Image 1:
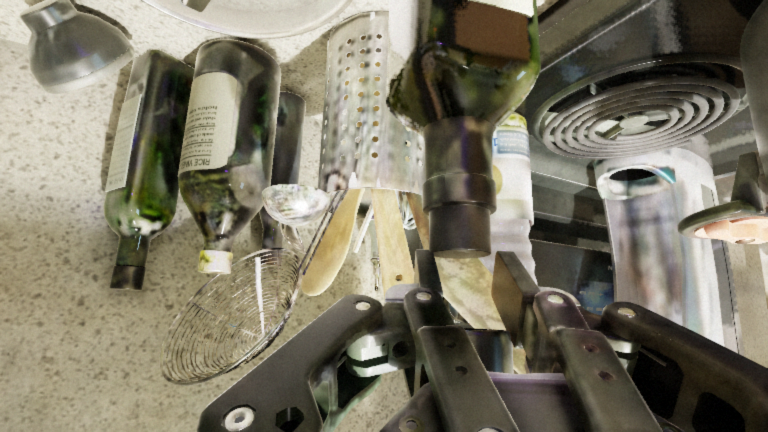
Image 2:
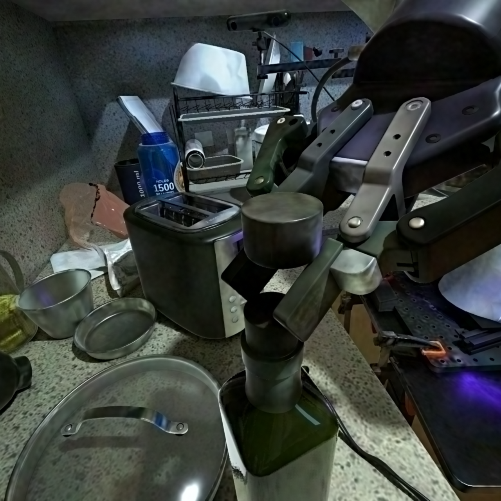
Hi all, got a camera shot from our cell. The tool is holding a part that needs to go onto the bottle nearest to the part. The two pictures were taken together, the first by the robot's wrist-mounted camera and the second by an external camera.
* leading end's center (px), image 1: (469, 329)
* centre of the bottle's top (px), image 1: (459, 254)
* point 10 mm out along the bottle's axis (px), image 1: (460, 279)
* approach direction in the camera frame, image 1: [0.03, -0.97, 0.24]
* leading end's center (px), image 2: (282, 249)
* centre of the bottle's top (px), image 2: (270, 308)
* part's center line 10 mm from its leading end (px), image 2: (281, 227)
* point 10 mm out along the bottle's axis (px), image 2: (270, 290)
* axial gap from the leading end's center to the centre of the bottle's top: 0.0287 m
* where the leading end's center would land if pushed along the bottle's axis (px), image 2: (282, 305)
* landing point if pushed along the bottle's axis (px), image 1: (467, 252)
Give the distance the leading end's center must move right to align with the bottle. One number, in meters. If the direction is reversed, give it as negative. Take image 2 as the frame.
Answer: -0.0052
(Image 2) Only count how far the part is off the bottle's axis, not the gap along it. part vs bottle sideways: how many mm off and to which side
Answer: 5.2 mm, right
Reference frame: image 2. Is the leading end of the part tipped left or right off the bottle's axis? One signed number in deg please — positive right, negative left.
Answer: 1
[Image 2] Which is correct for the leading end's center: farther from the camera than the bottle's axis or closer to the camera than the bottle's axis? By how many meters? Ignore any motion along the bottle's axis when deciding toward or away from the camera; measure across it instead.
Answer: 0.0020 m farther
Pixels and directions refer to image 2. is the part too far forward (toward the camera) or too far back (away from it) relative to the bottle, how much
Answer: too far back, 2.0 mm
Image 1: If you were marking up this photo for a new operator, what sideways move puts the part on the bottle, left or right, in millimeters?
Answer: Left, 3.1 mm
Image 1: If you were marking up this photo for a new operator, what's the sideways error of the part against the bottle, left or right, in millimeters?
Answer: Right, 3.1 mm
